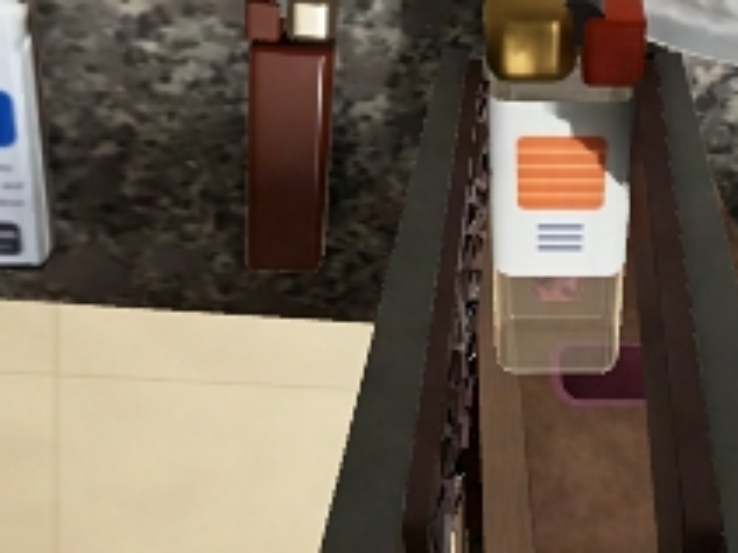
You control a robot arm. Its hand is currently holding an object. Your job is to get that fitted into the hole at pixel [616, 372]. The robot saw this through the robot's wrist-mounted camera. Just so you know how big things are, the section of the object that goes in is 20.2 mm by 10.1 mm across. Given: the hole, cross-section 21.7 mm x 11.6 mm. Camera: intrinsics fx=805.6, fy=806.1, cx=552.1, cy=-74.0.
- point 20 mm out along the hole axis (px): (635, 292)
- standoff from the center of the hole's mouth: 15 mm
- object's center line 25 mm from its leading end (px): (558, 248)

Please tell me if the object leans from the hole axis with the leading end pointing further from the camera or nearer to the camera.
further

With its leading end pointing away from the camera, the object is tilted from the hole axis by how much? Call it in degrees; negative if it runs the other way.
8
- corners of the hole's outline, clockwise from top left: (556, 345), (663, 346), (678, 400), (564, 400)
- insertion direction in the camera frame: [-0.15, 0.92, 0.36]
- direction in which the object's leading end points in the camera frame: [-0.01, 0.88, 0.47]
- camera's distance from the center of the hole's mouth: 17.4 cm

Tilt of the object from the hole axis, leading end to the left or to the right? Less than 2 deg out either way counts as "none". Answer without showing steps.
right

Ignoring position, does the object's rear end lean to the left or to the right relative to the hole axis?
left
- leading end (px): (556, 351)
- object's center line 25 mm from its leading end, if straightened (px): (580, 236)
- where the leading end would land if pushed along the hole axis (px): (543, 415)
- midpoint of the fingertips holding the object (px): (560, 107)

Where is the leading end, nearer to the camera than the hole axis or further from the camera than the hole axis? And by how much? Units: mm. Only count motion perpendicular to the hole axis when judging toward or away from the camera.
13 mm nearer

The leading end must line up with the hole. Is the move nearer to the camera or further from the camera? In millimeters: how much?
13 mm further

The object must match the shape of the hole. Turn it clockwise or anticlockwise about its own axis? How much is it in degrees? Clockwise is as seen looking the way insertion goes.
6 deg anticlockwise

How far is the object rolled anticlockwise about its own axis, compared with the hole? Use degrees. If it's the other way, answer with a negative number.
-6
